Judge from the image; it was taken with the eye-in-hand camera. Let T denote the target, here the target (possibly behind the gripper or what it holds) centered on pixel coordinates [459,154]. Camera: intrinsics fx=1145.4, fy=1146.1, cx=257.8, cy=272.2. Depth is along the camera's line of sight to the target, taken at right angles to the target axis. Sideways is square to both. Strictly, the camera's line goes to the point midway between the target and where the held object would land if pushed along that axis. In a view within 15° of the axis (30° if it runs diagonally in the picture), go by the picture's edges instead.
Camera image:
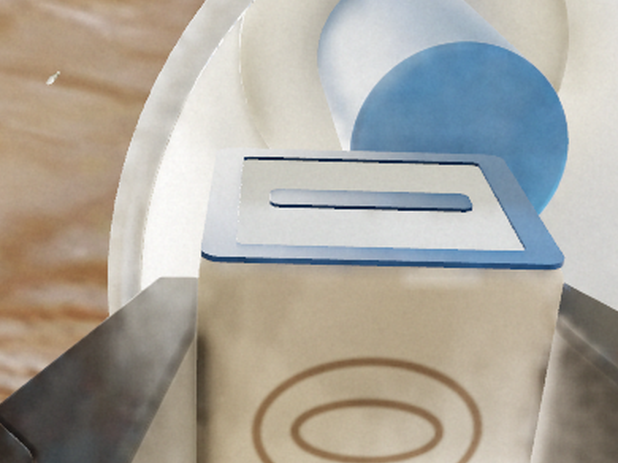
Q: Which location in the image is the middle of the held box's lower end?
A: [346, 284]

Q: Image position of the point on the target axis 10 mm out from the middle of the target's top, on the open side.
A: [475, 178]

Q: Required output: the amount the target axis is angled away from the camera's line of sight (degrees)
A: 21

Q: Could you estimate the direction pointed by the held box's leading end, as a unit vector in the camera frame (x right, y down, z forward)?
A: [-0.02, -0.44, 0.90]

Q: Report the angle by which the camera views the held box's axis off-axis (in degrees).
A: 27

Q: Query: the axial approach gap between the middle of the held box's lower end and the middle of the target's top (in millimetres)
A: 33.4

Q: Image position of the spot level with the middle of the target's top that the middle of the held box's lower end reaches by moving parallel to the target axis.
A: [321, 185]

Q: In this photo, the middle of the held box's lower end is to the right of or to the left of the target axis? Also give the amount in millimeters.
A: 18.4 mm left

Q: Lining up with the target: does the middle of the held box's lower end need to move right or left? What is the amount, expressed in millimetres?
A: 18.4 mm right

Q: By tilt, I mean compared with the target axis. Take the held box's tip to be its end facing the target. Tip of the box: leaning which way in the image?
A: Right

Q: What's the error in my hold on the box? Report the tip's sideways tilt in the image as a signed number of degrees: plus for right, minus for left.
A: 2°

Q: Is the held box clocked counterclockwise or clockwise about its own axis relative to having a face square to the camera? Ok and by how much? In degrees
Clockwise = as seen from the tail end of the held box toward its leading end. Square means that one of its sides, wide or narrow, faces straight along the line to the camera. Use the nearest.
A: 14° clockwise

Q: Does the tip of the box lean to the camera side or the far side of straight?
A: It leans to the camera side, by 3°.

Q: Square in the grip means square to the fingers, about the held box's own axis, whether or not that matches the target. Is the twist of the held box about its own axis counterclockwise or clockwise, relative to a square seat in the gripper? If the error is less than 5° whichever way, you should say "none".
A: none

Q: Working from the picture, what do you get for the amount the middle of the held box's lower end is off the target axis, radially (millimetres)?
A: 18.8
